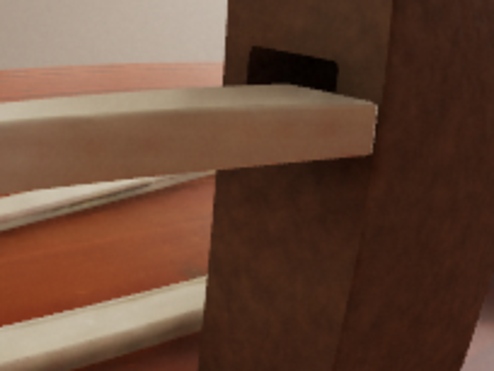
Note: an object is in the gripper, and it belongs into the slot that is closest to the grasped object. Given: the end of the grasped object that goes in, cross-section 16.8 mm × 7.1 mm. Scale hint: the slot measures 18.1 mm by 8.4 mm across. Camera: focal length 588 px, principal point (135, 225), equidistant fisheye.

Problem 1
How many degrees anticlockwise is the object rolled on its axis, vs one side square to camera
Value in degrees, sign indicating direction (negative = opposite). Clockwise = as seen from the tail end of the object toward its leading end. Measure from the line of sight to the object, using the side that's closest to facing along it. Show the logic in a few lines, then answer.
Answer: Across its leading end, its midline runs from (328, 141) to (333, 92)
Square to the camera, that would run from (332, 142) to (329, 91)
So it's rolled about 12° clockwise
=> -12

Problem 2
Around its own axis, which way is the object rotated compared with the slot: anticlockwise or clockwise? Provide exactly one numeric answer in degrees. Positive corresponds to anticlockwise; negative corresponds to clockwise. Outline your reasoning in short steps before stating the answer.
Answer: Across its leading end, its midline runs from (328, 141) to (333, 92)
Matched to the slot, that would run from (327, 141) to (333, 92)
So it's rolled about 2° anticlockwise
=> +2

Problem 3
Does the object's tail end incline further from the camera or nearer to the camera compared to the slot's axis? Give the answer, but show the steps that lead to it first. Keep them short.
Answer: If it were straight, the object would be seen about 43° from end-on
It's seen about 47° from end-on
Its tail end leans 47 - 43 = 4° further from the camera, so its leading end points nearer to the camera
=> Further

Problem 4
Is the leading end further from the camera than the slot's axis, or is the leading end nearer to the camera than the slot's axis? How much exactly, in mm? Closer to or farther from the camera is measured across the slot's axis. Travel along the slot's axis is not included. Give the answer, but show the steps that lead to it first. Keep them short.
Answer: Leading end at (330, 117), slot at (288, 82)
Gap along the axis ≈ 0.3 mm
Pushed straight in, it lands at (332, 116)
Its miss has a component of 42.9 px nearer to the camera
Scale that way ≈ 5.27 px/mm
Offset = 42.9 / 5.27 = 8.1 mm
=> Nearer, 8.1 mm
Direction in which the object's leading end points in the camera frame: [0.91, -0.13, 0.40]
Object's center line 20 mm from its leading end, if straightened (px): (201, 125)
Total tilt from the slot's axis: 4 deg
